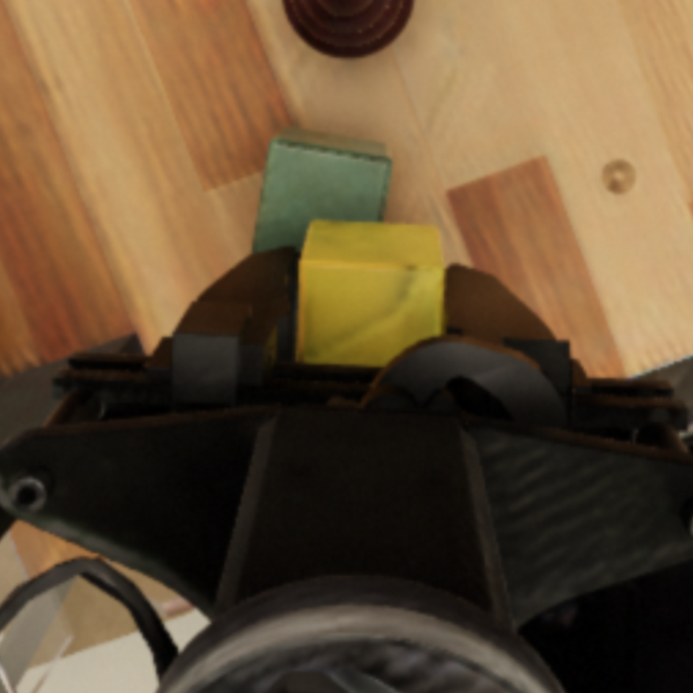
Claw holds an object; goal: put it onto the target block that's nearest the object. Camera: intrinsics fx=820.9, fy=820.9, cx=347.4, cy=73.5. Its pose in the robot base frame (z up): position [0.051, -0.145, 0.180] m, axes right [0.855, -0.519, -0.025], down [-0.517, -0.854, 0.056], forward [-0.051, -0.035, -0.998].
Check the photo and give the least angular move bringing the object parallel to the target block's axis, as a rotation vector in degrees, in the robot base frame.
[-2, 2, 0]
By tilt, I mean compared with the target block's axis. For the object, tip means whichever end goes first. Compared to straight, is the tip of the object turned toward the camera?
Yes
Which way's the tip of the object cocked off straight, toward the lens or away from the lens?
Toward
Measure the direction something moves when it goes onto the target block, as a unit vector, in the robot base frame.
[0.00, 0.00, -1.00]
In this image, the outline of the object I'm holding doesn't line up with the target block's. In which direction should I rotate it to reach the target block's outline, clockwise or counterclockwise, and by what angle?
Clockwise, 7°.
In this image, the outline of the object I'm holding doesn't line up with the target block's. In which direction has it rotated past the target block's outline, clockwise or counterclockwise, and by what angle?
Counterclockwise, 7°.
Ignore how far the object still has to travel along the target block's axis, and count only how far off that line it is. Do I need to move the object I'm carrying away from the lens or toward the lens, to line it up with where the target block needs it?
I need to move it away from the lens.
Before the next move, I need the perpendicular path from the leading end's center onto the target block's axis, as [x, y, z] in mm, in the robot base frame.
[-12.4, 7.4, 0.0]
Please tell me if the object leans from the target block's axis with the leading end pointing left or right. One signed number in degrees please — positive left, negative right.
0
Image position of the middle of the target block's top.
(309, 277)
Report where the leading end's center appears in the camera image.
(371, 283)
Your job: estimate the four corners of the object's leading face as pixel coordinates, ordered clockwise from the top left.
(310, 218), (438, 224), (432, 347), (306, 341)
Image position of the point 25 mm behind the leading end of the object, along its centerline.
(371, 329)
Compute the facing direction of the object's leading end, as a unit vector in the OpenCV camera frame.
[0.03, -0.11, 0.99]
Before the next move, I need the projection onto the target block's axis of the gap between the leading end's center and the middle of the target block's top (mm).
5 mm
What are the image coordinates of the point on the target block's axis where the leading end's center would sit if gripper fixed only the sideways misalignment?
(308, 283)
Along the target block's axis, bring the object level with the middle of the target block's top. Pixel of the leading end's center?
(371, 277)
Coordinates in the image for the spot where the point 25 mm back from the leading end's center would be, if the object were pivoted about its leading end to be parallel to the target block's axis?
(372, 323)
